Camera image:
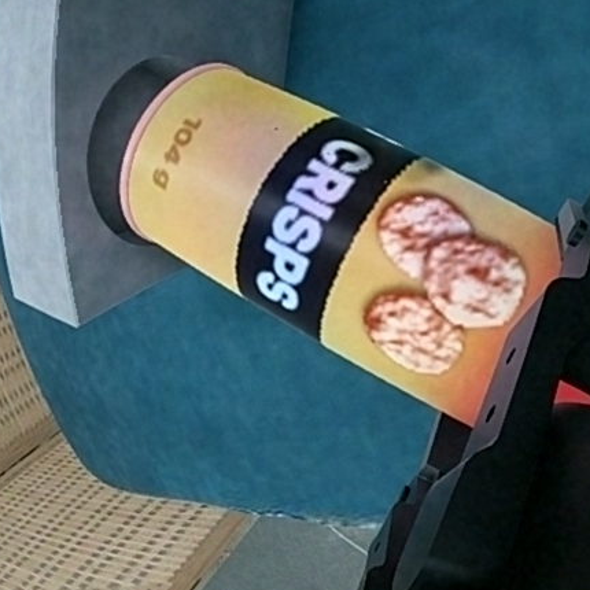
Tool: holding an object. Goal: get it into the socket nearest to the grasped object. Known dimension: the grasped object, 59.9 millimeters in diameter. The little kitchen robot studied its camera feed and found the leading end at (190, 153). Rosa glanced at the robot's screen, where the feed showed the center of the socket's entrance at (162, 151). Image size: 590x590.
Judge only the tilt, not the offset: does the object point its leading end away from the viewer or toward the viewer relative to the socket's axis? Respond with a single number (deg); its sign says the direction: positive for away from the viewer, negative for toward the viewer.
-5
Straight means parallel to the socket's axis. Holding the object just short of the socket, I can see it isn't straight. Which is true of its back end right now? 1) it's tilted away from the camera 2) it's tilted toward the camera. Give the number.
1
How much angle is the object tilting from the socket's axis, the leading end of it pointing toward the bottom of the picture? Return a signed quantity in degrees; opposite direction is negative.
-17
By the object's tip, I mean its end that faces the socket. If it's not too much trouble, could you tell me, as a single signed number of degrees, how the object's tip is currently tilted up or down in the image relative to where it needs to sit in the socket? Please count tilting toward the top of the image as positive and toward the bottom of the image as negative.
+17°
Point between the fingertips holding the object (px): (532, 326)
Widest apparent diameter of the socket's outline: 193 px
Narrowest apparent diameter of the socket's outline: 133 px
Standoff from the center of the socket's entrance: 13.4 mm
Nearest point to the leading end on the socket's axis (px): (190, 153)
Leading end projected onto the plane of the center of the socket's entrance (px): (163, 151)
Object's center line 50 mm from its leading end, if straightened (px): (323, 168)
